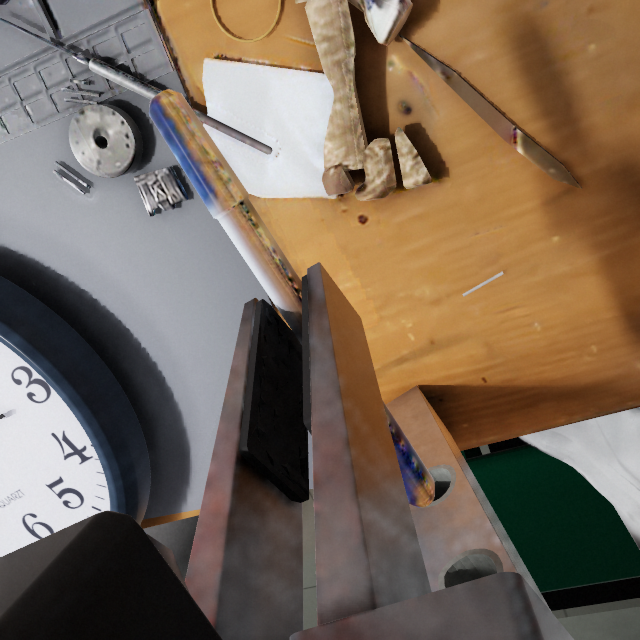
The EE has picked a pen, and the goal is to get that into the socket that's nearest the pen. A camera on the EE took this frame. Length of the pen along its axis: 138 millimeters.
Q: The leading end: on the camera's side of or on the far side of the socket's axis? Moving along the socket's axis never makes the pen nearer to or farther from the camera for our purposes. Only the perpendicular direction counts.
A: far side

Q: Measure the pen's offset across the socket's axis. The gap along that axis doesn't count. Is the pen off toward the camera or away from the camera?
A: away from the camera

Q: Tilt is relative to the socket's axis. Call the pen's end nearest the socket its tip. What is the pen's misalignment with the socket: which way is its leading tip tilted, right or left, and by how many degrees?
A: Left, 3 degrees

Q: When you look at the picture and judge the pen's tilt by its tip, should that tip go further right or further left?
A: The tip should go further right.

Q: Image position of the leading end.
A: (423, 498)

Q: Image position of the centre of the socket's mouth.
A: (469, 577)

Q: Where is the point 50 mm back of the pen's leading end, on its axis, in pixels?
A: (344, 378)

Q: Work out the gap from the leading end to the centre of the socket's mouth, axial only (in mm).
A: 24 mm

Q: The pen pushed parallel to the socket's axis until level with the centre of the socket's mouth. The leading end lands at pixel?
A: (460, 547)

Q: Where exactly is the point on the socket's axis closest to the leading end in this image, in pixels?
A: (430, 526)

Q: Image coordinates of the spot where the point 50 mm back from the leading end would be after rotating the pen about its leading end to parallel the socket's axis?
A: (337, 383)
